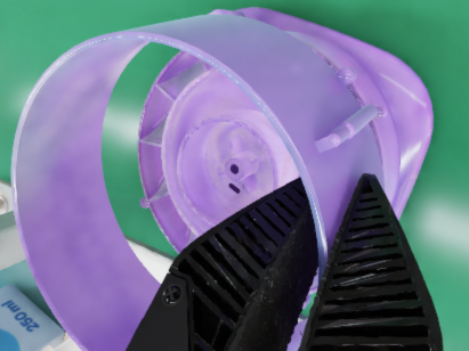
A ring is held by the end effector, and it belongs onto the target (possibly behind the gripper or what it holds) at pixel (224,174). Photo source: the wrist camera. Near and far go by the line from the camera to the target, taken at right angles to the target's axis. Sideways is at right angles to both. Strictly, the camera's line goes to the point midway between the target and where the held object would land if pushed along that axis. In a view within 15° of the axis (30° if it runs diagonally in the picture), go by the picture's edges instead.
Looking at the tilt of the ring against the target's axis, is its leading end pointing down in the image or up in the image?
Up
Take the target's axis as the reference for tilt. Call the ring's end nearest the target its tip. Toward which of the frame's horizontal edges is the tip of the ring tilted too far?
Toward the top edge
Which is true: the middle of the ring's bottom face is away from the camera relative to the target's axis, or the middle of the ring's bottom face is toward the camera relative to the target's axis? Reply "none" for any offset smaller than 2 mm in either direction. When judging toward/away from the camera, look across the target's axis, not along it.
Toward
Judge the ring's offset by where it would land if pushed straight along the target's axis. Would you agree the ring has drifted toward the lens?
Yes
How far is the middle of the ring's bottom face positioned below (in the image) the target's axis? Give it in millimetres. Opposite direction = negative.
0
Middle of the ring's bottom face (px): (219,176)
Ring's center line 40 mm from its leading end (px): (157,213)
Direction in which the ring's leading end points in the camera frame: [0.48, -0.12, 0.87]
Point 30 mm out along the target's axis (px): (184,193)
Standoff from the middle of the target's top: 16 mm
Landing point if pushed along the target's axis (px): (238,166)
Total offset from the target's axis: 8 mm
